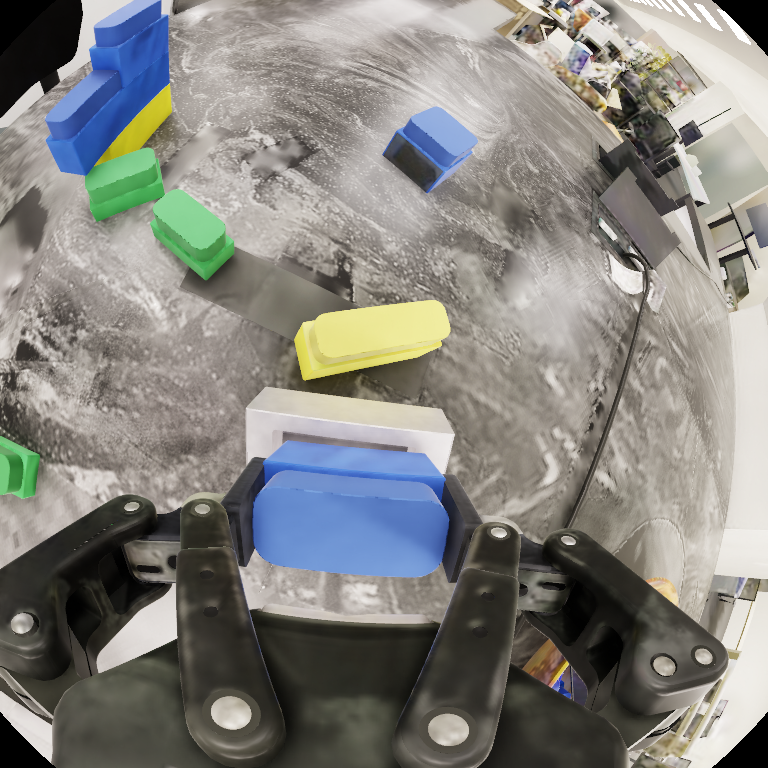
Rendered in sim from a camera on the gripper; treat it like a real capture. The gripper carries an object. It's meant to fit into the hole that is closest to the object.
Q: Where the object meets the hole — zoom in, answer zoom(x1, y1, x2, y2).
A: zoom(190, 310, 520, 640)
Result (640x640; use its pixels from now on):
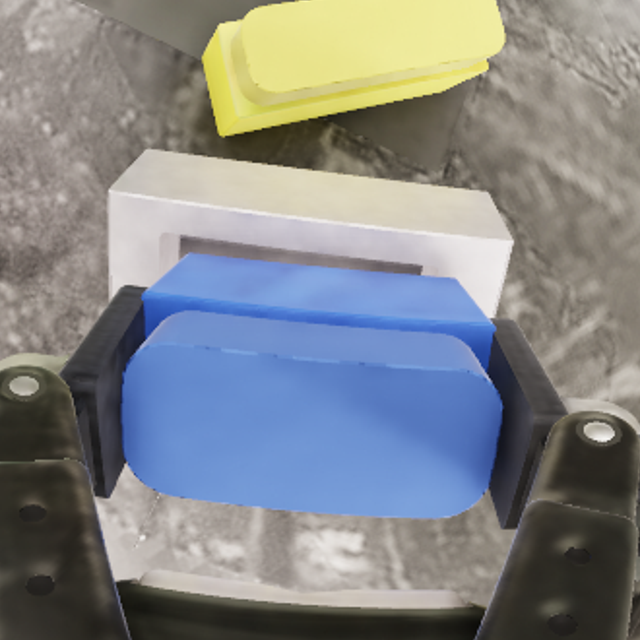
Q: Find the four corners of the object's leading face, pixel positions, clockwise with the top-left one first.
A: [185, 251], [459, 277], [443, 402], [179, 379]
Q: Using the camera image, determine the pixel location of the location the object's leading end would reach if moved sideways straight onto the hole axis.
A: [289, 327]
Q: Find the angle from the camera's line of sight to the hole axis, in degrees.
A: 32°
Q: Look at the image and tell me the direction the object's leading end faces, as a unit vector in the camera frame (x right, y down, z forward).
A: [-0.06, -0.03, 1.00]
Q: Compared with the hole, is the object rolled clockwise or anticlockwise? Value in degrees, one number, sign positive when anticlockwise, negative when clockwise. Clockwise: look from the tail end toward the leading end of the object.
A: 2
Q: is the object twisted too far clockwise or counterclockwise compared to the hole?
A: counterclockwise
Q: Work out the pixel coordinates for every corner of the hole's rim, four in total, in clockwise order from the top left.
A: [159, 231], [439, 266], [415, 382], [159, 350]
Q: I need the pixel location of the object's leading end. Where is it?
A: [316, 332]
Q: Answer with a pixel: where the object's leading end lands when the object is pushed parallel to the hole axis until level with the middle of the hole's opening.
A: [317, 317]
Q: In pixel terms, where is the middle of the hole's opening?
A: [292, 313]
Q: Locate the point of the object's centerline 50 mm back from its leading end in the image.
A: [310, 424]
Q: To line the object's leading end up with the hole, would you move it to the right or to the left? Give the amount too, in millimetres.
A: left, 6 mm
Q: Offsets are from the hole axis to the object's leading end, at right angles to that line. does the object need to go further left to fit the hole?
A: yes
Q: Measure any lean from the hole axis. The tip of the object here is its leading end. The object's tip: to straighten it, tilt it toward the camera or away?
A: Toward, by 15°.
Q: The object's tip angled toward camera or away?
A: away
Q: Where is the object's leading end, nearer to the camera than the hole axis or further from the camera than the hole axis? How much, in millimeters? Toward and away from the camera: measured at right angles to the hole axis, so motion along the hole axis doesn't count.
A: 0 mm
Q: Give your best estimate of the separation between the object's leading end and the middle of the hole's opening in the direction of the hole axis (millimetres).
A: 7 mm
